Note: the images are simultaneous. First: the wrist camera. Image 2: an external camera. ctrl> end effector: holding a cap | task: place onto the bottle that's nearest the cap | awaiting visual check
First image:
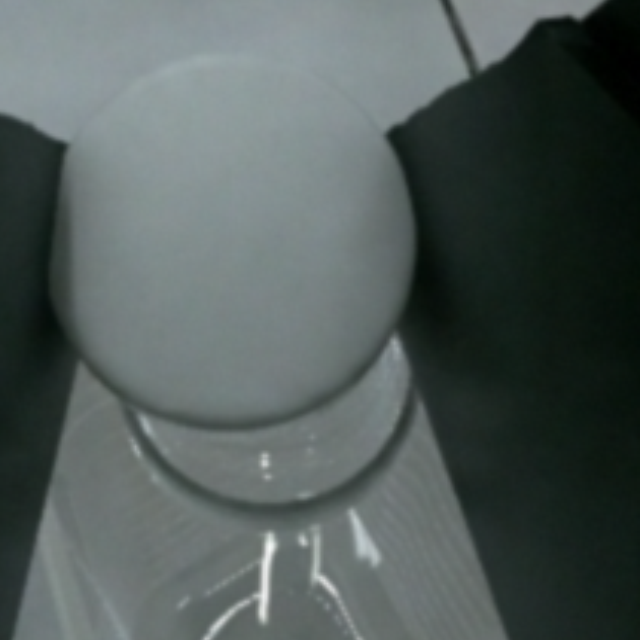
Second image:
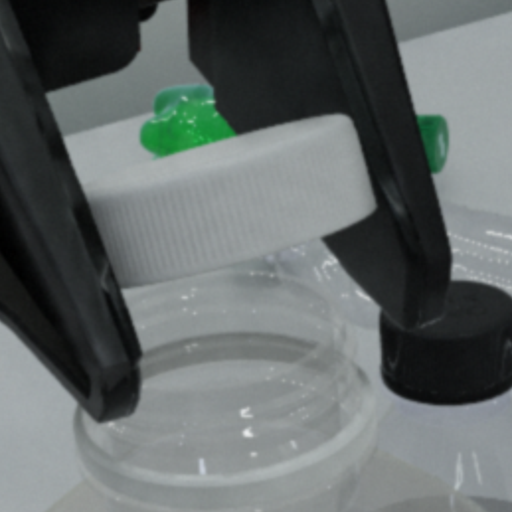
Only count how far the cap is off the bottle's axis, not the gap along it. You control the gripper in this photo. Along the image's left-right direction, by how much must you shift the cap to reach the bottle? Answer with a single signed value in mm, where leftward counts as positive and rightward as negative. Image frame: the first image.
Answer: -4 mm
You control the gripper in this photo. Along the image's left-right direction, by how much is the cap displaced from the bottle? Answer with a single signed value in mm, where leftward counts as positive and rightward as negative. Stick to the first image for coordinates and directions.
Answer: +4 mm
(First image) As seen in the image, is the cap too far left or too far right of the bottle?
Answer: Too far left
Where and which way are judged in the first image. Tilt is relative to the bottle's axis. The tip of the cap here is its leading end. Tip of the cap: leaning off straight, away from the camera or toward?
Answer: Away
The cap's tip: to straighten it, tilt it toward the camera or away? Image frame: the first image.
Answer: Toward, by 18°.
